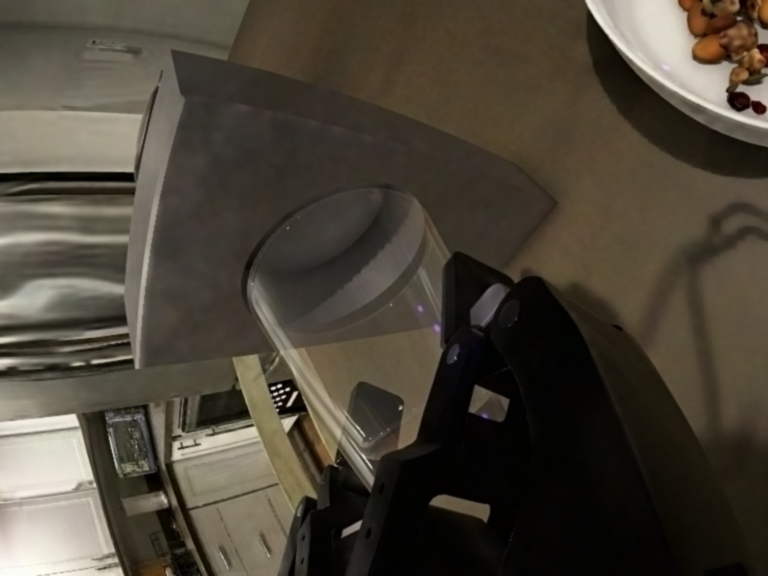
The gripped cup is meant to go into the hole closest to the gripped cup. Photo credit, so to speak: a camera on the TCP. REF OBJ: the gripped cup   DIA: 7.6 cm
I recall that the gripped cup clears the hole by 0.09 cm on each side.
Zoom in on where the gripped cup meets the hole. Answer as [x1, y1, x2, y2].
[140, 70, 500, 430]
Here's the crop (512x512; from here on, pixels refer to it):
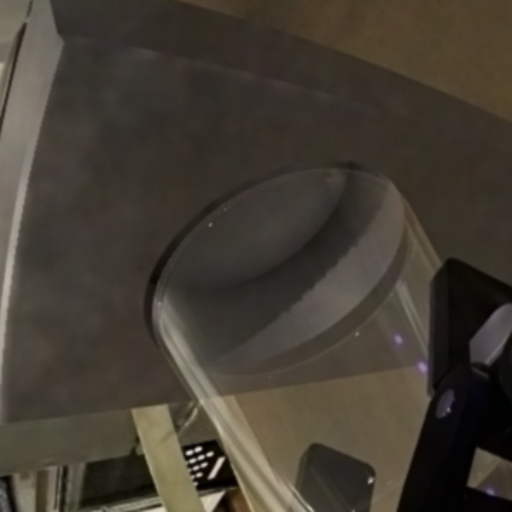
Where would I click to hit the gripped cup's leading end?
(291, 288)
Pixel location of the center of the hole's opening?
(282, 278)
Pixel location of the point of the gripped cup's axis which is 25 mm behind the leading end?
(332, 359)
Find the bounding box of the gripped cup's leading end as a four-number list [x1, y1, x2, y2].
[151, 167, 414, 379]
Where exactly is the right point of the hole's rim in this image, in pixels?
(403, 206)
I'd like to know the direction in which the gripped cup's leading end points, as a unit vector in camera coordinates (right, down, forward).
[-0.45, -0.70, 0.55]
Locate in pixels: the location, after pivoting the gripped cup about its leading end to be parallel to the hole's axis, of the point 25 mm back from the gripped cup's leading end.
(336, 361)
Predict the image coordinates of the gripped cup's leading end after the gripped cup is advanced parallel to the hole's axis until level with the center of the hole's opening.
(283, 275)
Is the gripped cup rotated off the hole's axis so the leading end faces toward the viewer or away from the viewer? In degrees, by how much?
5 deg away
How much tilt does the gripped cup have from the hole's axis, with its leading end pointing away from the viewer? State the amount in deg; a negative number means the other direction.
5
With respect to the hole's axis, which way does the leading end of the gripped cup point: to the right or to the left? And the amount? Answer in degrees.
1 deg right
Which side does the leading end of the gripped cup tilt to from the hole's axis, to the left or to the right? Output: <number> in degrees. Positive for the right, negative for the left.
1
